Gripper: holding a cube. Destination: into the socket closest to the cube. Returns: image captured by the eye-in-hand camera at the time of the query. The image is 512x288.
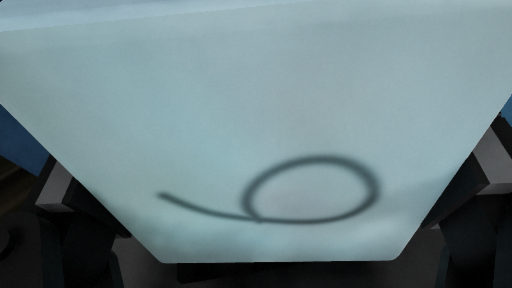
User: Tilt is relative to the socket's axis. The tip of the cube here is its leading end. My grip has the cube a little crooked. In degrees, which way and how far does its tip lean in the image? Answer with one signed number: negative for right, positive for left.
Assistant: 7°

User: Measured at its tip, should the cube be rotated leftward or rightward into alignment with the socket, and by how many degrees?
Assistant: Rightward, 7°

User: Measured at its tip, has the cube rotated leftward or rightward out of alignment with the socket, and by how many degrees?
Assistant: Leftward, 7°

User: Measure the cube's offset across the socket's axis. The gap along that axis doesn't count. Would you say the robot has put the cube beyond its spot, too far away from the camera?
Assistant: No

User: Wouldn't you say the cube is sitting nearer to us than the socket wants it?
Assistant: Yes

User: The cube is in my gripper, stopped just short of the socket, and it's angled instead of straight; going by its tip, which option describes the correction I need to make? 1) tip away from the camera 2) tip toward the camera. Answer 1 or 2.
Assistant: 1

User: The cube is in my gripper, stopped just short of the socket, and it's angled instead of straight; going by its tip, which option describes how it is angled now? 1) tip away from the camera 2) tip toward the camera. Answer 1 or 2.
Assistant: 2

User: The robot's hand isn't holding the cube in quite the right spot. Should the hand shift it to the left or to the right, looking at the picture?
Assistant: It should shift it to the left.

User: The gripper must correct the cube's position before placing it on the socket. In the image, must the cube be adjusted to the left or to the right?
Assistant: To the left

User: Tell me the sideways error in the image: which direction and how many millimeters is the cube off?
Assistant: Right, 4 mm

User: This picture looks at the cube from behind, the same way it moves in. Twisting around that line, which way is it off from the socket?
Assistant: Clockwise.

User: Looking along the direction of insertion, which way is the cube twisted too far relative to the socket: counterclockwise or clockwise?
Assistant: clockwise
